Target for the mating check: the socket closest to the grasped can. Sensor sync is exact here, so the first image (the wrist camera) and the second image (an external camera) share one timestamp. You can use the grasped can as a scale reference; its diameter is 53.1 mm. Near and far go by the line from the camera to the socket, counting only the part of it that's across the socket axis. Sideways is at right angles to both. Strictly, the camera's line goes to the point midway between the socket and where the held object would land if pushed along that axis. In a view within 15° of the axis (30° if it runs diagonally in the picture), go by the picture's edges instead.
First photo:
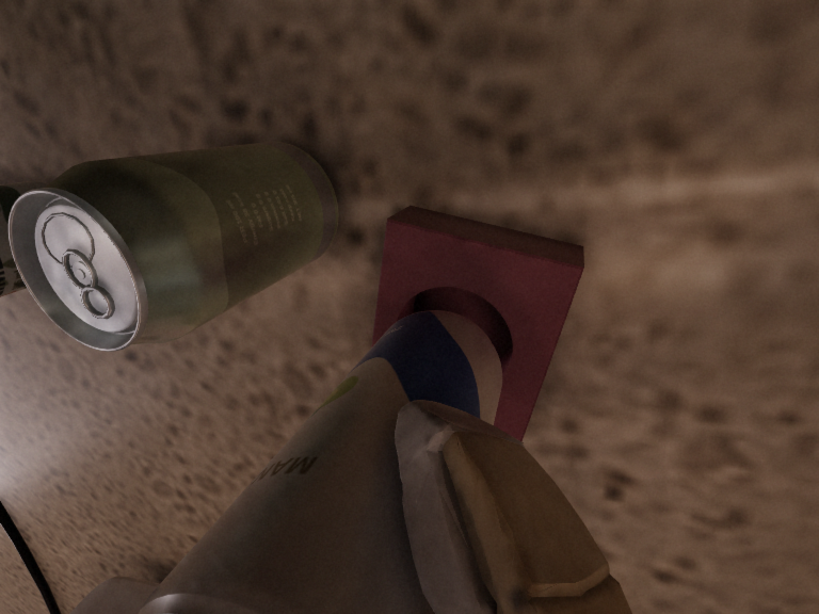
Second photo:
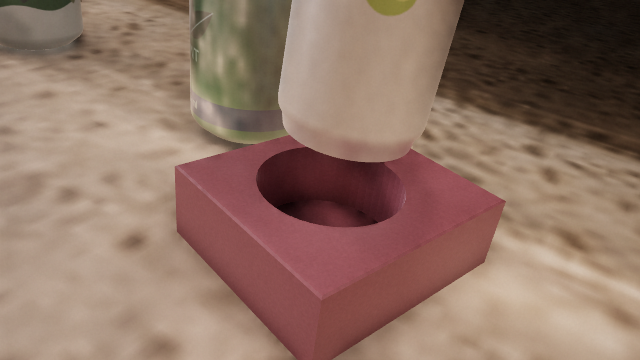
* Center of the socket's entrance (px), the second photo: (331, 182)
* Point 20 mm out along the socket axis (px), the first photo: (439, 364)
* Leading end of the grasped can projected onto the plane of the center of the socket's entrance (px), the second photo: (339, 181)
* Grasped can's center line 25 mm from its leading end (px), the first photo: (426, 390)
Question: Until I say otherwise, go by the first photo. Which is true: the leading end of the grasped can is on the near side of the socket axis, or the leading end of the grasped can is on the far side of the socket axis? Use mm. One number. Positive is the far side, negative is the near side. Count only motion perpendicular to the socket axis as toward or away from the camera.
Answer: -3.1
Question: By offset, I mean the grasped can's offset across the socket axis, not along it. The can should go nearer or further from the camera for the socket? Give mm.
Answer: Further, 3.1 mm.
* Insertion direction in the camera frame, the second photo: [-0.11, 0.85, 0.51]
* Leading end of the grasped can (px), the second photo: (346, 131)
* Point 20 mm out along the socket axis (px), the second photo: (338, 135)
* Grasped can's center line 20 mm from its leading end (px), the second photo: (358, 79)
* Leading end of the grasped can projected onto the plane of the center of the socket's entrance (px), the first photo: (454, 338)
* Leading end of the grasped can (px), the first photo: (442, 360)
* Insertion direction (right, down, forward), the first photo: [0.34, -0.39, 0.85]
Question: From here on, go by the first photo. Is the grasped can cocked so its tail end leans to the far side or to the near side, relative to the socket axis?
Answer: Near side
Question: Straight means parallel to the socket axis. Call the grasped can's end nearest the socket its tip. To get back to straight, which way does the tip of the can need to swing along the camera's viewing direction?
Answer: Toward the camera
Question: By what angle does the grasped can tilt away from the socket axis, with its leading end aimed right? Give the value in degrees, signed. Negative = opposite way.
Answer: -0.4
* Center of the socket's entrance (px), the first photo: (451, 342)
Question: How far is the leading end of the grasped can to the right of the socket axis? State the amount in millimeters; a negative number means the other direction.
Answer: 0.4
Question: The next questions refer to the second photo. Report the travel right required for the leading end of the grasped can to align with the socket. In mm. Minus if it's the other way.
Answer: -2.8
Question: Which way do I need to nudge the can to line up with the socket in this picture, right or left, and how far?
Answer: Left, 2.8 mm
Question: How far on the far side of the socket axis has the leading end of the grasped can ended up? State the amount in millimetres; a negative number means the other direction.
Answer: 1.4
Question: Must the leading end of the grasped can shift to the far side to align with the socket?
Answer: No
